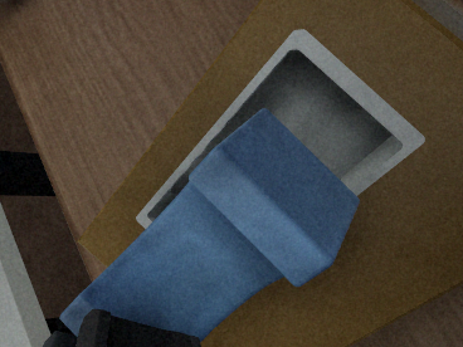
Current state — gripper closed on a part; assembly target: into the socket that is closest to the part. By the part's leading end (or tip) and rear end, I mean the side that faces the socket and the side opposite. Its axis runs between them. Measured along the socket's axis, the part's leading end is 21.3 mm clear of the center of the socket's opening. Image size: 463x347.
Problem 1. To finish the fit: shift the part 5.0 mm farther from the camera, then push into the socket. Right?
No. That move goes the wrong way. Swing the part's rear end 5° farther from the camera, pivoting on its leading end. Move the part 5.0 mm closer to the camera. Then slide it straight in.

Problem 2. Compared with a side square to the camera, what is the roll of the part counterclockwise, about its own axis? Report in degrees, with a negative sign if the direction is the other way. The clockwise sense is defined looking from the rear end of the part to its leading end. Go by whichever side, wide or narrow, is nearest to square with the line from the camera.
-10

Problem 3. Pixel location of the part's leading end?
[220, 236]

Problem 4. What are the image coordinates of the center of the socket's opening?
[254, 186]

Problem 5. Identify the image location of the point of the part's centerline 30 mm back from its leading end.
[177, 296]

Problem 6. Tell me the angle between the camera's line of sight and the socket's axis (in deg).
30°

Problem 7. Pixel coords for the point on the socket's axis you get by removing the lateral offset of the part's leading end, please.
[230, 223]

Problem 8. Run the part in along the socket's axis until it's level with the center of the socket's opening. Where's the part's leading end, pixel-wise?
[245, 199]

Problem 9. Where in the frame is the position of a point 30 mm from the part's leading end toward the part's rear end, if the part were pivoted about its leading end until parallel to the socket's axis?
[174, 305]
